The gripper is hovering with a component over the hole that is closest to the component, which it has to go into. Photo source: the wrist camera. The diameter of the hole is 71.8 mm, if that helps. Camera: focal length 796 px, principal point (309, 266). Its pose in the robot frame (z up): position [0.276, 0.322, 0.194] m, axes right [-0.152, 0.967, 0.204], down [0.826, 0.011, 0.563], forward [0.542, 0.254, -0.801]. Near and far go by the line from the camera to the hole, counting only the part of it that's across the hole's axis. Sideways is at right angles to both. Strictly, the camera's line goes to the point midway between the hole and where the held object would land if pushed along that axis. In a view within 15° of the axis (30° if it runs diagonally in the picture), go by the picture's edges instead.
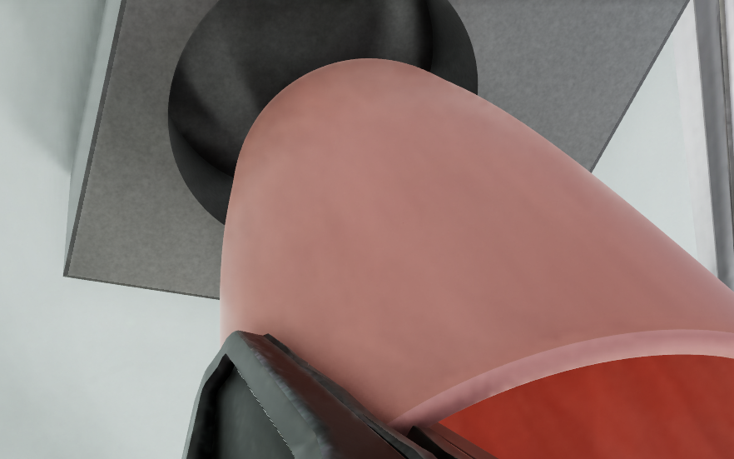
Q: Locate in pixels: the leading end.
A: (353, 169)

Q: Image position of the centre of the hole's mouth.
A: (327, 117)

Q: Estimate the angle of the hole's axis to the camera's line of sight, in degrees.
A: 28°

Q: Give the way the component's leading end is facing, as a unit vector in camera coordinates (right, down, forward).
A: [-0.19, -0.57, 0.80]

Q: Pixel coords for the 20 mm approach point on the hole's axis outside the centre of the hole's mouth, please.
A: (348, 157)

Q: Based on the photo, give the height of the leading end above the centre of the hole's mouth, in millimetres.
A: 7.5 mm

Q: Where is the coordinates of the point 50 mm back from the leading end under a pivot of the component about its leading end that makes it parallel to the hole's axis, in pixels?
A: (424, 301)

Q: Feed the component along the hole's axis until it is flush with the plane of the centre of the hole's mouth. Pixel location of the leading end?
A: (345, 154)

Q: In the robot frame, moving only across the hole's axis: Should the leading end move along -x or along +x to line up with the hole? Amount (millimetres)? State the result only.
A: -x, 9.1 mm

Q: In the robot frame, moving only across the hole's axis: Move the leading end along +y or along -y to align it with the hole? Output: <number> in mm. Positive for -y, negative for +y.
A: +6.1

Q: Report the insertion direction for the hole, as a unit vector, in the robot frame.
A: [0.00, 0.00, -1.00]

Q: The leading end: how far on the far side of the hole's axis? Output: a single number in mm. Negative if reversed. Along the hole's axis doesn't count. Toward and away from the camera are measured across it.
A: +11.0

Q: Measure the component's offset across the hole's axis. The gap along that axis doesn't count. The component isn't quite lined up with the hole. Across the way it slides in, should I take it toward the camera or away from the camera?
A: toward

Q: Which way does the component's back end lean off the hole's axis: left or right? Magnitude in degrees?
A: Left, 1°

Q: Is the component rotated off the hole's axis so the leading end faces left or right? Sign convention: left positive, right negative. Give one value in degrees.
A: -1

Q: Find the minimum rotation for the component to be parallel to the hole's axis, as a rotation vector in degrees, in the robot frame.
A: [-1, -1, 0]
